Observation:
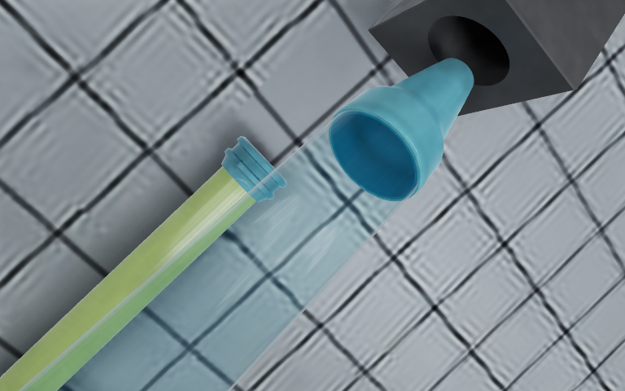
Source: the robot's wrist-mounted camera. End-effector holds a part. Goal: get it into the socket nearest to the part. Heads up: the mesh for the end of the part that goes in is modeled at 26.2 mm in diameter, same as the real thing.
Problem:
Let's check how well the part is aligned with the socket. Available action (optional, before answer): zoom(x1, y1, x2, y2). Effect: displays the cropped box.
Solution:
zoom(190, 0, 580, 390)
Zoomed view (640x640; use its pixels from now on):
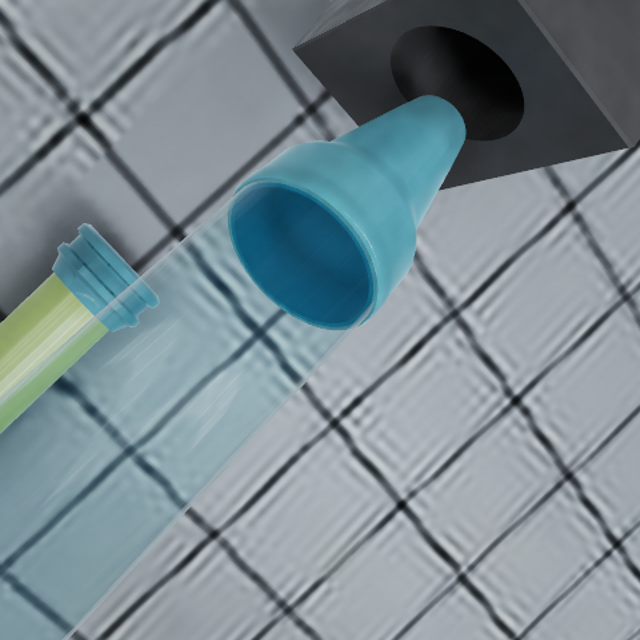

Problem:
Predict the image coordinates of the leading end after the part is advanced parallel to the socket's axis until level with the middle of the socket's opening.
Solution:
(449,108)

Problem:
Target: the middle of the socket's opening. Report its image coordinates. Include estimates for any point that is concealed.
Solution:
(455,85)

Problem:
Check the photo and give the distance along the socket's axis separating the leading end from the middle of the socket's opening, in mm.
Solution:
4.0 mm

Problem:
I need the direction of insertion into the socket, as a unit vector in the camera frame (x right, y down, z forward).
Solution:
[0.58, -0.75, 0.32]

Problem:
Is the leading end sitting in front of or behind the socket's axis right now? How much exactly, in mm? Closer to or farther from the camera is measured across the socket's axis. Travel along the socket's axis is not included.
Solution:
Behind, 6.5 mm

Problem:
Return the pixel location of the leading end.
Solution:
(438,122)

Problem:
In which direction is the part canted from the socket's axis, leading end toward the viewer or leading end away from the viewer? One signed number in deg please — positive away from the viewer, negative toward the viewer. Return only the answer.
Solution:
12

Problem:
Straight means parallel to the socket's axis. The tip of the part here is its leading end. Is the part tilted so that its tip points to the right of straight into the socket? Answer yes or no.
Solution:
yes

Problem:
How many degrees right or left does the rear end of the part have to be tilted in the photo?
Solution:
7° right.

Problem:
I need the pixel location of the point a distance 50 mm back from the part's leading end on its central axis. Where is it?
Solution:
(283,272)

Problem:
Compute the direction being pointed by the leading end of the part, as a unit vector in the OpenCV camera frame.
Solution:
[0.63, -0.59, 0.50]

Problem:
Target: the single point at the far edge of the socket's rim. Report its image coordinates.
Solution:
(429,121)
